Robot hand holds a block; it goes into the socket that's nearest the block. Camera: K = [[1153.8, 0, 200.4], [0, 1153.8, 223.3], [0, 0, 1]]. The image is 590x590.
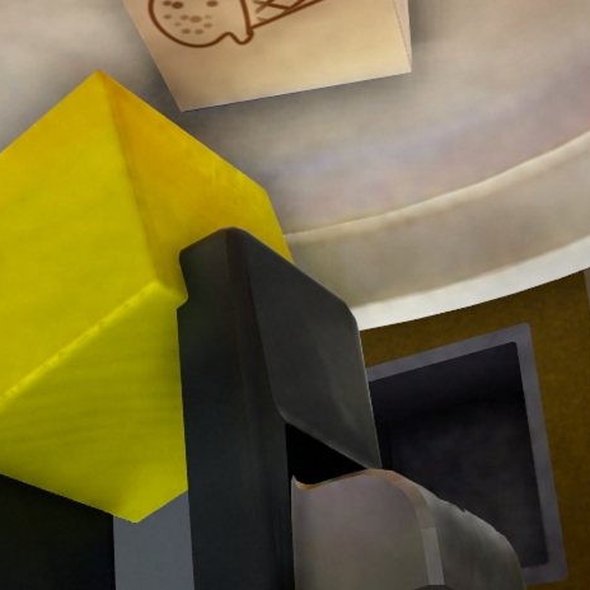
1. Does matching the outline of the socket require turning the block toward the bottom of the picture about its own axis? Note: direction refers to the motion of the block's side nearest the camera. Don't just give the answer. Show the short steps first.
Across its leading end, its midline runs from [112, 416] to [303, 281]
Matched to the socket, that would run from [109, 382] to [310, 317]
So it's rolled about 18° toward the top of the picture
So: yes
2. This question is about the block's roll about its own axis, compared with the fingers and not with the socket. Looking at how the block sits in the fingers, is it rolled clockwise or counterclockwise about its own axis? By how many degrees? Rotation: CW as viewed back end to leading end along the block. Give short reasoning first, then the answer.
Across its leading end, its midline runs from [112, 416] to [303, 281]
Square in the fingers, that would run from [109, 396] to [308, 301]
So it's rolled about 11° counterclockwise
So: 11 degrees counterclockwise
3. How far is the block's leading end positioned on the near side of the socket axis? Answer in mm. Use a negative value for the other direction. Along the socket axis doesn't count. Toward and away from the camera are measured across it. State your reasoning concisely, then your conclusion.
Leading end at [204, 351], socket at [428, 469]
Gap along the axis ≈ 50.2 mm
Pushed straight in, it lands at [417, 462]
Its miss has a component of 13.2 px to the far side
Scale that way ≈ 5.98 px/mm
Offset = 13.2 / 5.98 = 2.2 mm
So: -2.2
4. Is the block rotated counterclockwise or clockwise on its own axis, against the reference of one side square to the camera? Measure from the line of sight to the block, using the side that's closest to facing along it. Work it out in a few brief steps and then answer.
Across its leading end, its midline runs from [112, 416] to [303, 281]
Square to the camera, that would run from [143, 466] to [263, 239]
So it's rolled about 36° clockwise
So: clockwise
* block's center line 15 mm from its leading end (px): [118, 305]
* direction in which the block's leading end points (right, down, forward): [0.63, 0.41, 0.67]
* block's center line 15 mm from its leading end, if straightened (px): [117, 307]
